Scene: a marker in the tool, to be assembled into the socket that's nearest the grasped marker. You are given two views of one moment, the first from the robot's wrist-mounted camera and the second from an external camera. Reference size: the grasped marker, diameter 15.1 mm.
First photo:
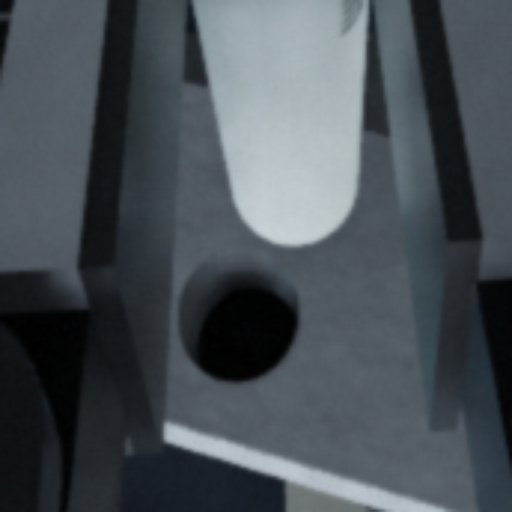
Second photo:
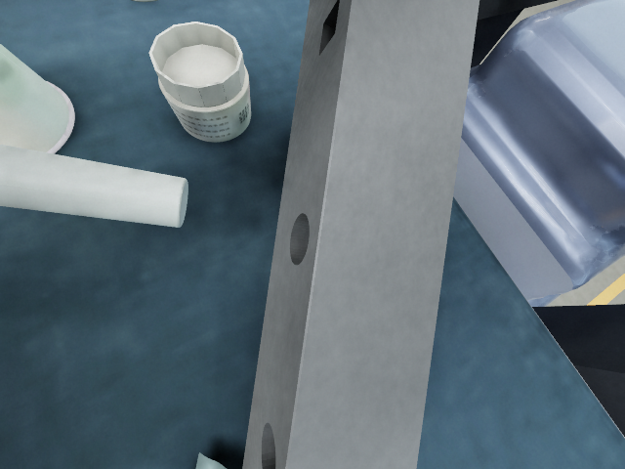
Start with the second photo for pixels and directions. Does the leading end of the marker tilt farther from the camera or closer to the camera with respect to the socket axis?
Closer

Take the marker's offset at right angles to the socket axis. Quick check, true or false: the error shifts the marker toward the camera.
False

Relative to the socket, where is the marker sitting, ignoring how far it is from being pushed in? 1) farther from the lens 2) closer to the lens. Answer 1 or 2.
1

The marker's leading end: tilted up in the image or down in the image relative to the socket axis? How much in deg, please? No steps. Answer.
Up, 1°

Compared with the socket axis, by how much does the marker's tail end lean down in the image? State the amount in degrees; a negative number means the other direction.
1
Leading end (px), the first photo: x=294, y=179
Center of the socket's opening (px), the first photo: x=238, y=312
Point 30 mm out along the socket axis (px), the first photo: x=222, y=268
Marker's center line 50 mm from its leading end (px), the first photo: x=282, y=3
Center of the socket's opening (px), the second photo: x=298, y=239
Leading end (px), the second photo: x=184, y=203
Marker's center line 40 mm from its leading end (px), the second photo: x=8, y=176
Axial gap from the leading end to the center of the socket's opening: 34.6 mm
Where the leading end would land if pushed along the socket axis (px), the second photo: x=290, y=220
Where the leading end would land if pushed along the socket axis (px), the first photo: x=300, y=242
